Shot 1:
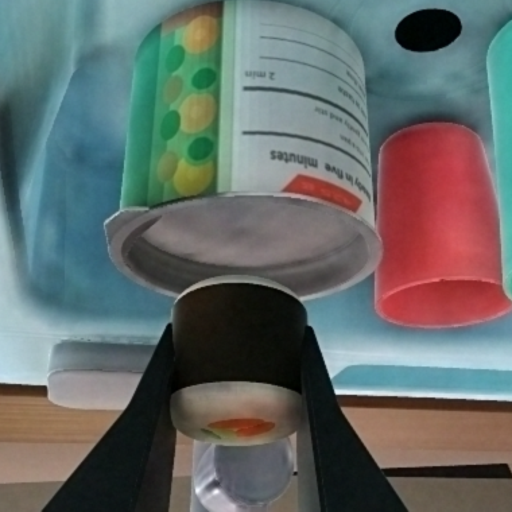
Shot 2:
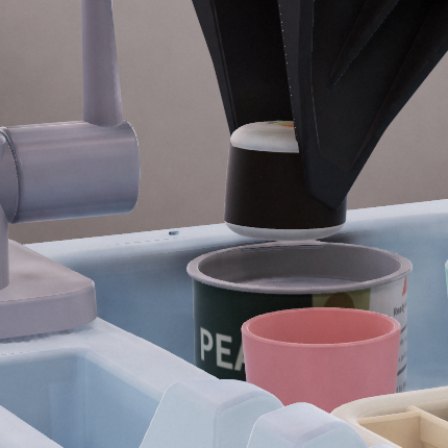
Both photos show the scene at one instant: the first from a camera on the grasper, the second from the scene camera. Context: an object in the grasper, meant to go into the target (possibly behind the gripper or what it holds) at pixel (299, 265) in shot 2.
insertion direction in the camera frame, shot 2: [0.01, 0.96, 0.27]
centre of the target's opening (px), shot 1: (248, 258)
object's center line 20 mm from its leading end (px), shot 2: (286, 168)
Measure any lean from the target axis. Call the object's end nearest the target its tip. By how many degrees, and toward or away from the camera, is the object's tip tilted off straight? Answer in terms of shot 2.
3 degrees, toward the camera.
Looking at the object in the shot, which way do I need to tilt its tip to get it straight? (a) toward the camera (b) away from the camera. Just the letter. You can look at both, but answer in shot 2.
b
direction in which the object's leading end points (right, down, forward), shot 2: [-0.05, 0.97, 0.22]
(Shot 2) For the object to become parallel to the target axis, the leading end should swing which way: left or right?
right
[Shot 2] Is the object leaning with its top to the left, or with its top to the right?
Top to the right
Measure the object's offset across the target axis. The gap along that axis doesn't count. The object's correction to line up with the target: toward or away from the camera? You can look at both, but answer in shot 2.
Away
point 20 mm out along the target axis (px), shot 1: (246, 336)
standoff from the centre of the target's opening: 9.0 mm
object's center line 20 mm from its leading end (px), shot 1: (238, 377)
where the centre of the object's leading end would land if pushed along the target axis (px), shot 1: (241, 265)
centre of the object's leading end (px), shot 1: (240, 299)
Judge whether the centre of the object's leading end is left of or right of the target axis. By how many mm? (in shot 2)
4.6 mm left
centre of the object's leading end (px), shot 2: (283, 236)
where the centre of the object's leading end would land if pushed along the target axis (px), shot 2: (284, 266)
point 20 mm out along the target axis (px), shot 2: (299, 198)
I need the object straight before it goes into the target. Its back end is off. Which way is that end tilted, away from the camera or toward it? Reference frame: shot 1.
Toward the camera.
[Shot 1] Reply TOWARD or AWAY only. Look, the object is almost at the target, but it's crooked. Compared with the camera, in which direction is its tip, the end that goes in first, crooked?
AWAY
